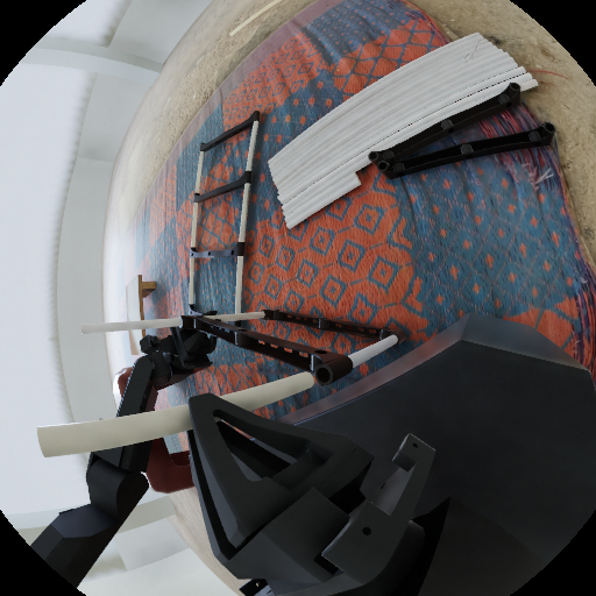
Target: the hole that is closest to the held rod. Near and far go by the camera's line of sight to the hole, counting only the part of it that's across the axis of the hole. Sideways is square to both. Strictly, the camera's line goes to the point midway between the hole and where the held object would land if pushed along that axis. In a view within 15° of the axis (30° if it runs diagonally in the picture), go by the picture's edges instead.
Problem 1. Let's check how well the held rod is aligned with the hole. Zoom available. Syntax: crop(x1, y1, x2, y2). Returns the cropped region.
crop(260, 330, 380, 450)
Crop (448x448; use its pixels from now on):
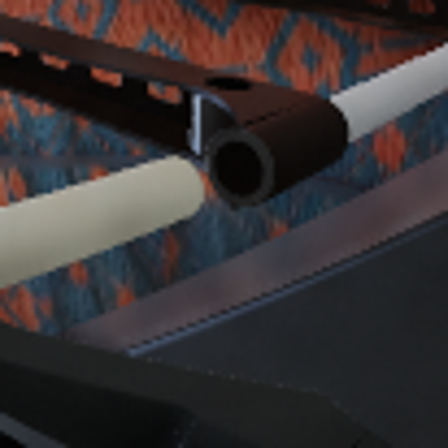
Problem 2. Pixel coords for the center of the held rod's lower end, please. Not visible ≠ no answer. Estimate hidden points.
[177, 187]
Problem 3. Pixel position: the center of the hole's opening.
[238, 168]
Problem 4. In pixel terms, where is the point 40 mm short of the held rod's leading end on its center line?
[40, 234]
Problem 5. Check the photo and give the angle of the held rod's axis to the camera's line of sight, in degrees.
39.9°
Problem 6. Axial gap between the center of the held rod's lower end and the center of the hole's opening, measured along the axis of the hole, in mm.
22 mm
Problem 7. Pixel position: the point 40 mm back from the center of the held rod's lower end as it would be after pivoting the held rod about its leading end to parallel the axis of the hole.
[36, 243]
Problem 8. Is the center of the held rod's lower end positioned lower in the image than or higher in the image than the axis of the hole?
Higher
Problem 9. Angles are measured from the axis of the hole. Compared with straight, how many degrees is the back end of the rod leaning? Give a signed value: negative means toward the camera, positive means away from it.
-3.0°
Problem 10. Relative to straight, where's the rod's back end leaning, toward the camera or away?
It's leaning toward the camera.
